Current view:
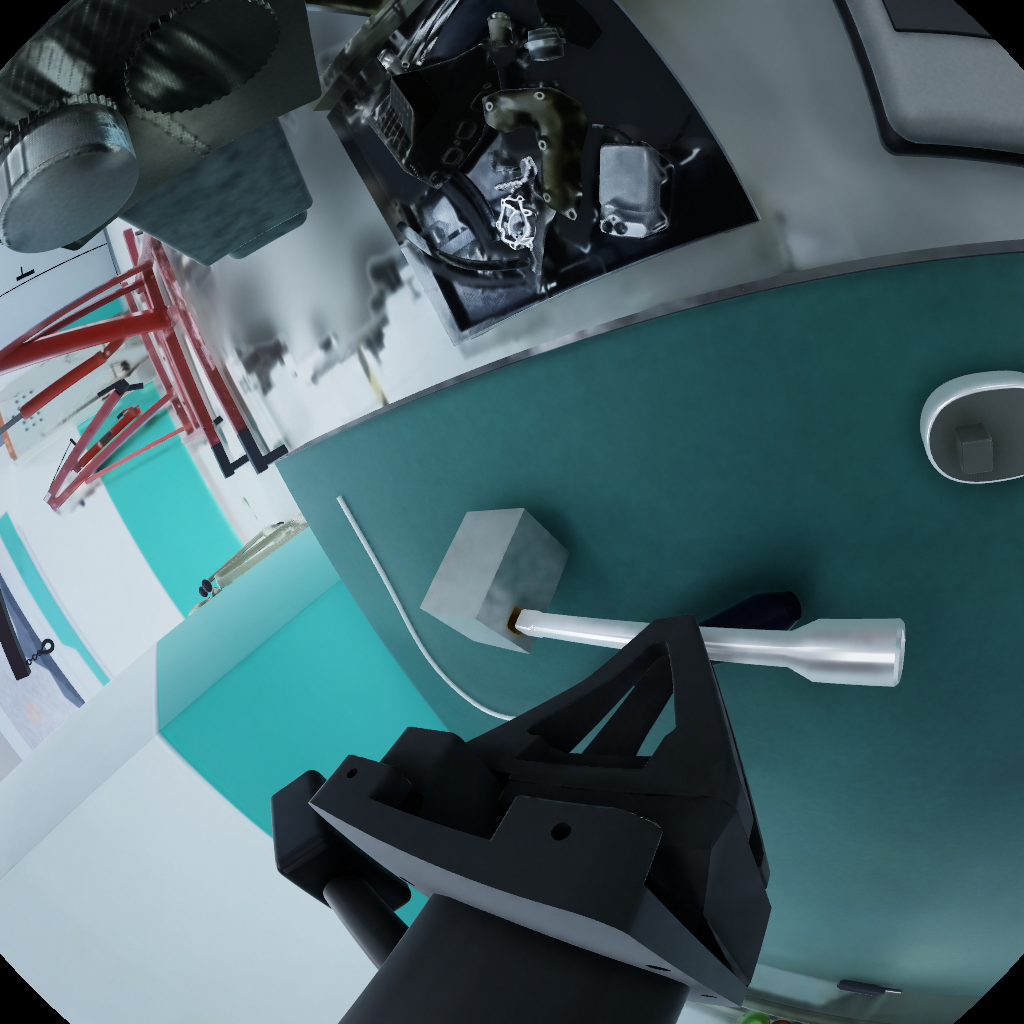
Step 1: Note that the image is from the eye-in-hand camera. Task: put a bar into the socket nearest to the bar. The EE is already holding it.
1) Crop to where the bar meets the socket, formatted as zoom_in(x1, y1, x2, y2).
zoom_in(480, 580, 600, 700)
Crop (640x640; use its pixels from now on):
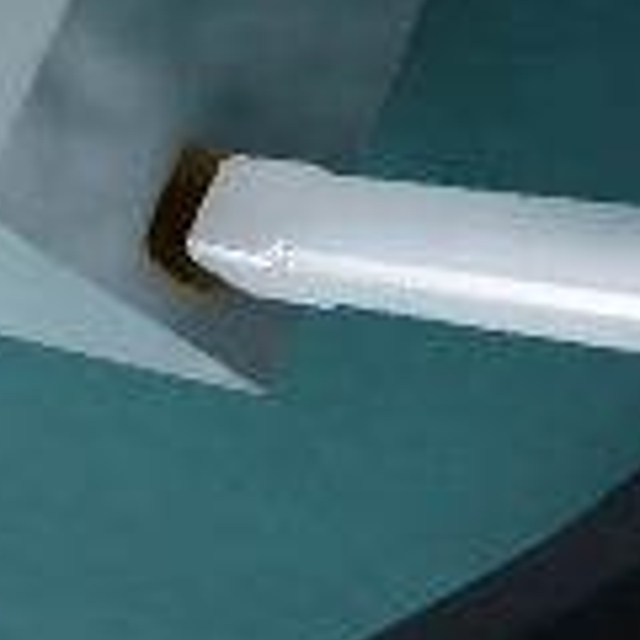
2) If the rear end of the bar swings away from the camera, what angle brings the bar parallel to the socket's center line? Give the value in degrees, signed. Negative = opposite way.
9
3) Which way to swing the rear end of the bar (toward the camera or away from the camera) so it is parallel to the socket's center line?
Away
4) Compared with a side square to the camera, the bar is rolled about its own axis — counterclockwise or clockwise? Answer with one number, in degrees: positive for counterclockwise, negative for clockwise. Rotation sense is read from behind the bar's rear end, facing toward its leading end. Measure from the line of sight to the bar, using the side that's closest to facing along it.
-19
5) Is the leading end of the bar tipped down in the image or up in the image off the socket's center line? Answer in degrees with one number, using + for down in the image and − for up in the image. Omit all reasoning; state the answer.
1
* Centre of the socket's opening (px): (201, 220)
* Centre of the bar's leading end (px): (236, 224)
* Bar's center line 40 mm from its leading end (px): (585, 271)
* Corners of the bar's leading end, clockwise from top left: (219, 148), (296, 198), (252, 298), (173, 251)
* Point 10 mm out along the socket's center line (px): (290, 234)
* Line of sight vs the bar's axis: 38°
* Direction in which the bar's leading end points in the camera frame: [-0.59, 0.10, 0.80]
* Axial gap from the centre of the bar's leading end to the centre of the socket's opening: 3.2 mm
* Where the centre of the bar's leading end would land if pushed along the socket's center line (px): (207, 219)
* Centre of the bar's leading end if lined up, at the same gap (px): (229, 224)
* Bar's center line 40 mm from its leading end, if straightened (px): (636, 285)
